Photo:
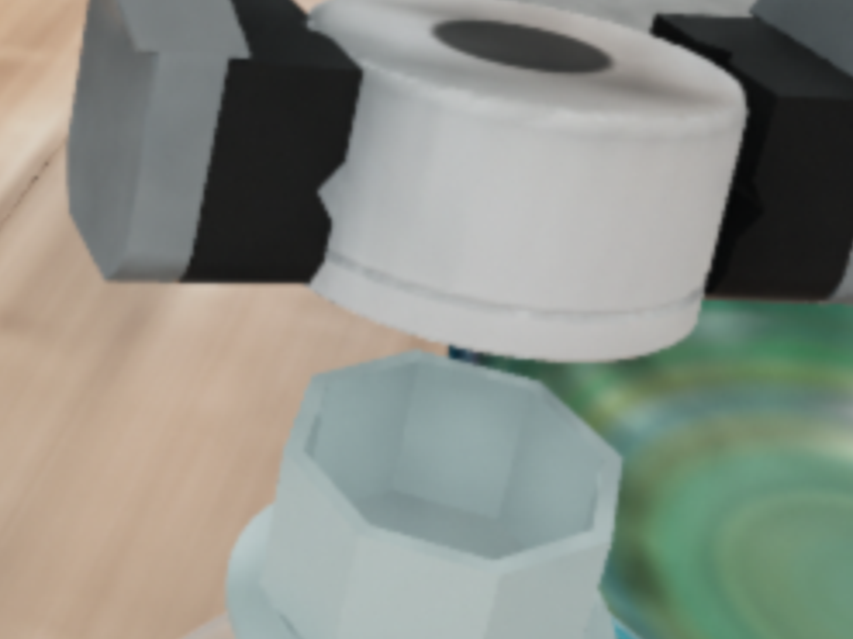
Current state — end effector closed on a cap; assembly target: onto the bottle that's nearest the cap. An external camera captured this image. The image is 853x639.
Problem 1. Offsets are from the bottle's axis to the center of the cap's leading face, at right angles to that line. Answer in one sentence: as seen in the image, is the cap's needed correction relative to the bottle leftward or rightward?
Its needed correction is rightward.

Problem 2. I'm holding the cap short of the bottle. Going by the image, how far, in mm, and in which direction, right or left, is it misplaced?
1.5 mm, left

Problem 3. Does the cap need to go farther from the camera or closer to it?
Closer to the camera, by 2.9 mm.

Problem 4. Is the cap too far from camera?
Yes

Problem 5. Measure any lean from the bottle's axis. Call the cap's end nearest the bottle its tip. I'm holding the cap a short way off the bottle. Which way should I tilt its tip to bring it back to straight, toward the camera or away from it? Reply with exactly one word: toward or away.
away

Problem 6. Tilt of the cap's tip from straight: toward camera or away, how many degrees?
Toward, 12°
